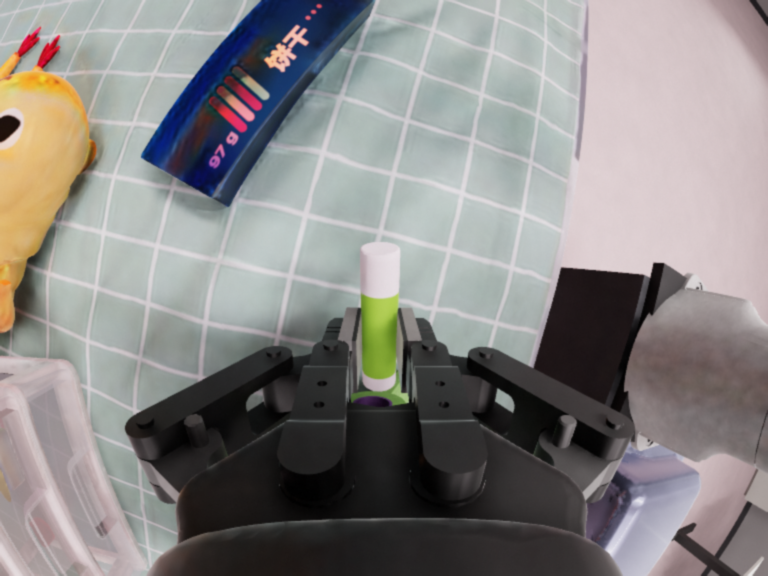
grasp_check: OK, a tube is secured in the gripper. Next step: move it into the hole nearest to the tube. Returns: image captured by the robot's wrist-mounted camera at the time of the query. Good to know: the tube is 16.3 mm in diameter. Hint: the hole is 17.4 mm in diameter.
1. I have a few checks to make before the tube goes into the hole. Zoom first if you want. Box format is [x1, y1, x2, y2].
[270, 300, 430, 460]
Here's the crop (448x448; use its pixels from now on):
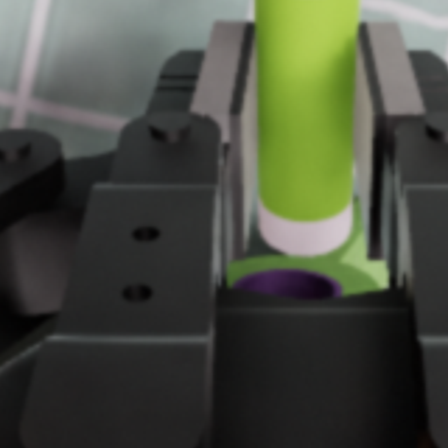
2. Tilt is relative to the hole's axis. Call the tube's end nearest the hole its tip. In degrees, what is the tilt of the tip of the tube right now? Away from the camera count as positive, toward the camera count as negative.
+20°
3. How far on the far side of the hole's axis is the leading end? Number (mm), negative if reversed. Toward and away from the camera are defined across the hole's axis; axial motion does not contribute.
1.7
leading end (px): (305, 227)
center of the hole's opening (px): (286, 290)
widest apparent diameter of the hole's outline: 97 px
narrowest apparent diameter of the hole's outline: 39 px
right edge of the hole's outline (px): (335, 290)
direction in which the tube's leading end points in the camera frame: [-0.01, 0.90, 0.44]
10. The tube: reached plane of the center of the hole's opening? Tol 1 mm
no
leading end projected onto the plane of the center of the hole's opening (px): (305, 286)
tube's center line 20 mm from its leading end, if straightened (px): (305, 120)
